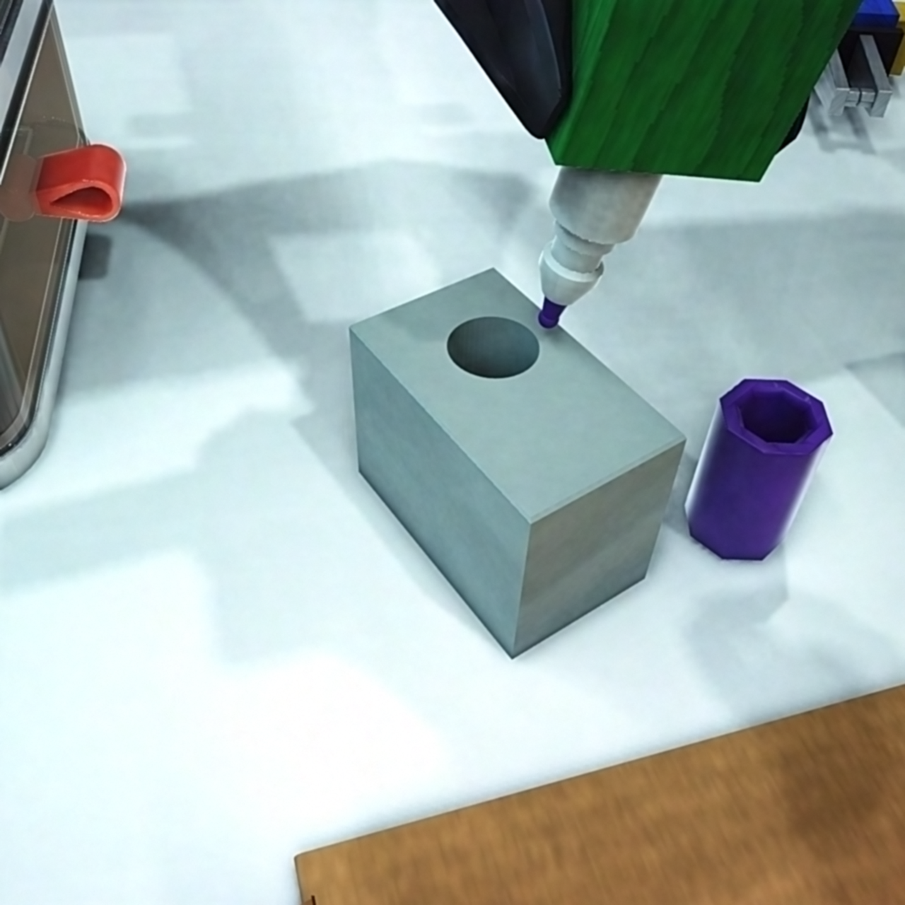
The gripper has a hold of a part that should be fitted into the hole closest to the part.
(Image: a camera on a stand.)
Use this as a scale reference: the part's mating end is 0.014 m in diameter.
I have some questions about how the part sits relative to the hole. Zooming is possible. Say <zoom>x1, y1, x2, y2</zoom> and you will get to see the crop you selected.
<zoom>300, 70, 710, 480</zoom>
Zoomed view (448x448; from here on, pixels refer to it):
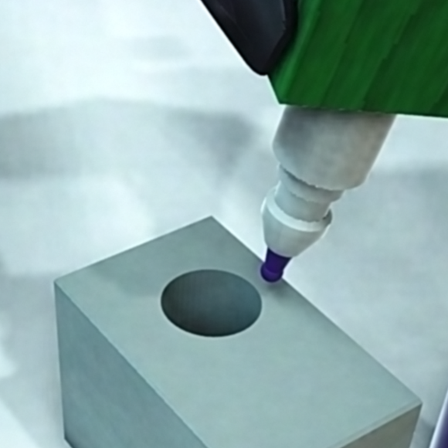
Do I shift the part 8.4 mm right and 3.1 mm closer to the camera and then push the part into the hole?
Not yet. That move goes the wrong way. Swing the part's back end 12° left, pivoting on its leading end. Shift the part 8.4 mm left and 3.1 mm closer to the camera. Then slide it straight in.
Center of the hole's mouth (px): [211, 302]
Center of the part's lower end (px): [268, 279]
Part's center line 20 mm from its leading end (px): [312, 176]
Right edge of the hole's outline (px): [262, 307]
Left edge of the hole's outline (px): [160, 297]
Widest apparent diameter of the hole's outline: 102 px
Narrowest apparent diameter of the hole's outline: 67 px
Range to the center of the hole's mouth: 16.4 cm
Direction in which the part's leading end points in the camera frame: [-0.23, 0.61, 0.76]
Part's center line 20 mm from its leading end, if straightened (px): [282, 168]
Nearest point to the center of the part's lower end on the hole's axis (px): [212, 286]
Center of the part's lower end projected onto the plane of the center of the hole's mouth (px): [266, 294]
